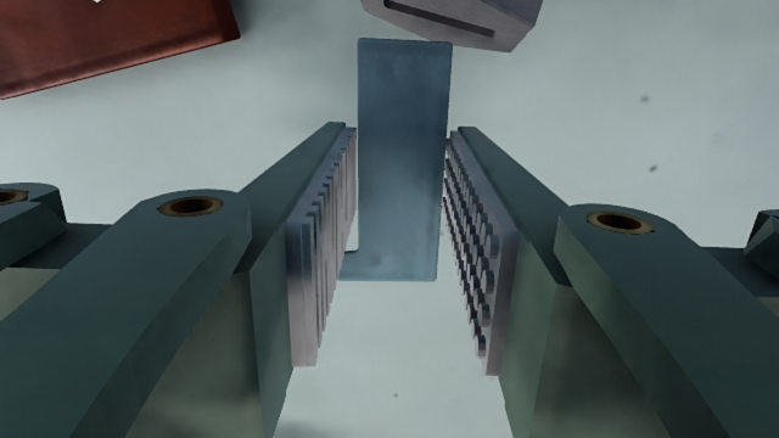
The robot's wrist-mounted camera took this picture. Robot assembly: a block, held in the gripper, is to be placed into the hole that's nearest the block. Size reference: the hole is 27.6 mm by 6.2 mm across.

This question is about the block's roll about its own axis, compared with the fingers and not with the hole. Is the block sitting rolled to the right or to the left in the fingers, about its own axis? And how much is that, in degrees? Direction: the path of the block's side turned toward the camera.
Right, 5 degrees
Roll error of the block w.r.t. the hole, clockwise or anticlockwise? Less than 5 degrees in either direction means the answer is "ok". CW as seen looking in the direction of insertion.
Clockwise
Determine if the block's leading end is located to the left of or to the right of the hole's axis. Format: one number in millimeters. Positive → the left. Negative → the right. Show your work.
Leading end at (405, 38), hole at (439, 18)
Gap along the axis ≈ 6.6 mm
Pushed straight in, it lands at (413, 10)
Its miss has a component of 26.9 px to the left
Scale that way ≈ 4.23 px/mm
Offset = 26.9 / 4.23 = 6.4 mm
Answer: 6.4
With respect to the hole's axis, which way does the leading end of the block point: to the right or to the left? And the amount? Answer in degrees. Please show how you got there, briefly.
Leading end at (405, 38)
50 mm back along its center line: (391, 232)
If it were straight, that would be at (349, 237)
The difference has a component of 38.8 px to the right
At about 3.8 px/mm, that's 38.8 / 3.8 = 10.2 mm
Its back end leans asin(10.2 / 50) = 12° that way, so its leading end points to the left
Answer: Left, 12 degrees
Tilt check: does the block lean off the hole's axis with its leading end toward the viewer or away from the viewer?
Toward
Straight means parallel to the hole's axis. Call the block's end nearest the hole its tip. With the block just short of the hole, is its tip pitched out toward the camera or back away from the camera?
Out toward the camera
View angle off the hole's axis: 74 degrees
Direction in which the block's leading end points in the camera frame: [0.07, -0.93, -0.36]
